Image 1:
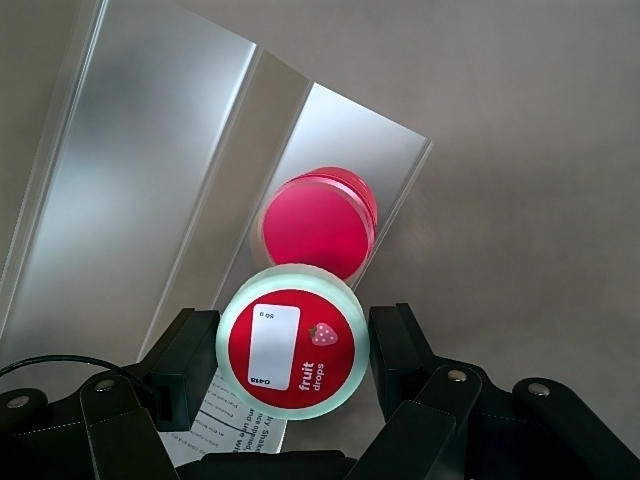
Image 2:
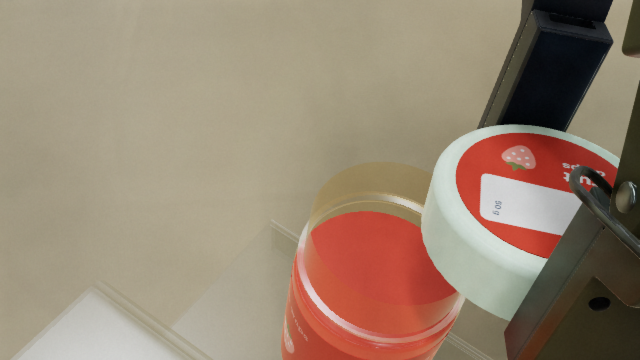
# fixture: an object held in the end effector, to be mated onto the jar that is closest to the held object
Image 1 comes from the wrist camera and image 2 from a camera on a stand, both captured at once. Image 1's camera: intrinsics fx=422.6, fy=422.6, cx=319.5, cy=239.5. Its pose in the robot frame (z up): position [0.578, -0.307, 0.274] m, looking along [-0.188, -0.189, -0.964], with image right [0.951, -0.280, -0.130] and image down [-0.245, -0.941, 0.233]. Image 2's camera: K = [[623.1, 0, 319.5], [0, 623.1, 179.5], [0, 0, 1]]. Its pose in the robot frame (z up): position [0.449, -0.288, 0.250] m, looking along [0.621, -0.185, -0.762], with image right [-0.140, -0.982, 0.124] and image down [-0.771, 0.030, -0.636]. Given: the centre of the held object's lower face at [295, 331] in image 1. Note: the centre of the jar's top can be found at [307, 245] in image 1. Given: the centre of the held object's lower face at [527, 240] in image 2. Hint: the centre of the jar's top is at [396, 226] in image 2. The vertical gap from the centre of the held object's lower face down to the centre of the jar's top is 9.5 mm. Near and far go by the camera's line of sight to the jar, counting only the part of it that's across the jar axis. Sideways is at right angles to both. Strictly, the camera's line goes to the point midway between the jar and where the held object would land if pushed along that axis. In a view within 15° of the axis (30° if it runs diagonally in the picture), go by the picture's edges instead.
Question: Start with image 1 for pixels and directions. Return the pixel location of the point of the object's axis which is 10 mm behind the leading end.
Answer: [293, 342]
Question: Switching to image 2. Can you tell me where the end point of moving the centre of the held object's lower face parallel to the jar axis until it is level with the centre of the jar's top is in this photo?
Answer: [514, 260]
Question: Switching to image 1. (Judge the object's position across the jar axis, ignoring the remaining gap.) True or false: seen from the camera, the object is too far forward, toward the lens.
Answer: False
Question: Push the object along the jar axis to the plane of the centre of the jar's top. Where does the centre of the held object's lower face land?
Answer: [299, 321]
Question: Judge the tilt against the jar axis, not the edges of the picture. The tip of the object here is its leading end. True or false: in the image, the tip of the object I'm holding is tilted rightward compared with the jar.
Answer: False
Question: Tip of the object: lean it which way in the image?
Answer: Right
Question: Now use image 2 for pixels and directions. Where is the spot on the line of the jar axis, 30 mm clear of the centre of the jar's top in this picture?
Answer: [423, 153]
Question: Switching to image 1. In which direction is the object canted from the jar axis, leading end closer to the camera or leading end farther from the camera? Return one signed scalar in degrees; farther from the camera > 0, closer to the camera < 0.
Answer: 7
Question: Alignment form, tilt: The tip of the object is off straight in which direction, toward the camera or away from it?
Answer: The tip is off straight by 7° away from the camera.
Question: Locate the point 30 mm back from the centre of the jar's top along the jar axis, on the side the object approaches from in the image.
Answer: [293, 268]
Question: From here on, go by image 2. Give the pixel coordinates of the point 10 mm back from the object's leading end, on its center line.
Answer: [539, 213]
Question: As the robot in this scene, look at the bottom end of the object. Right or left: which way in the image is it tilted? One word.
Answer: right
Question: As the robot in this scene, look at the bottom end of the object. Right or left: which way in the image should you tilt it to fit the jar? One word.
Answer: left
